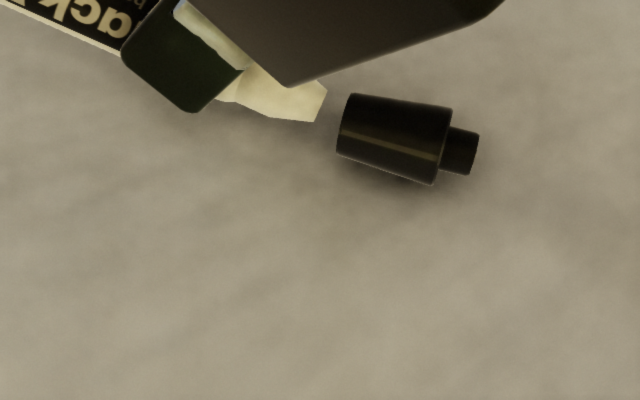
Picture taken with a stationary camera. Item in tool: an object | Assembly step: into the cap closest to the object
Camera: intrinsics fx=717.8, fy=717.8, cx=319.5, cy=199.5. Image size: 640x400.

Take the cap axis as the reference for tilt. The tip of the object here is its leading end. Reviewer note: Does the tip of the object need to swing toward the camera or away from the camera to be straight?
The tip needs to swing 9° toward the camera.
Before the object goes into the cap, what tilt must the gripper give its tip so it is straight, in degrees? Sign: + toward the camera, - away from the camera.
+9°
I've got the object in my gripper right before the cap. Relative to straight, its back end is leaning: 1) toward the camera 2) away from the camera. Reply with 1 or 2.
1
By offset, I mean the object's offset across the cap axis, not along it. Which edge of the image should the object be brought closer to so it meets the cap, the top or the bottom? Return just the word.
bottom
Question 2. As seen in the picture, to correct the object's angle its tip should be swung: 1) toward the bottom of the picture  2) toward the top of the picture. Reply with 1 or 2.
2
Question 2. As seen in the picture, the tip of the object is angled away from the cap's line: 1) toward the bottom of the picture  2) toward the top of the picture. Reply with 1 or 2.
1
